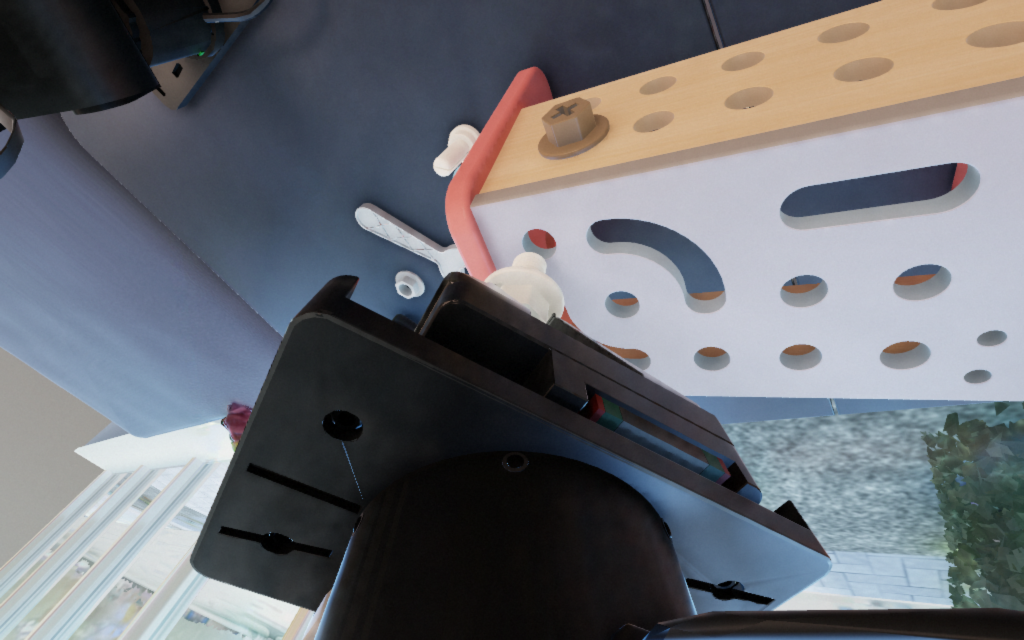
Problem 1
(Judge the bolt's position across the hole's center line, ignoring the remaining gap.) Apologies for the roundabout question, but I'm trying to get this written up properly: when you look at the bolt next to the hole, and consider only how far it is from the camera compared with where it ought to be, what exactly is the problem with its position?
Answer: It's too far from the camera

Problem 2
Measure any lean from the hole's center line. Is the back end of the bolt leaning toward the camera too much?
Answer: Yes

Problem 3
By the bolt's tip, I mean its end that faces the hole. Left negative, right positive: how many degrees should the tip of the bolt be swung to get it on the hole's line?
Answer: 7.9°

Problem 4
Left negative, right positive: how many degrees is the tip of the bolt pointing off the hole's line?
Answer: -7.9°
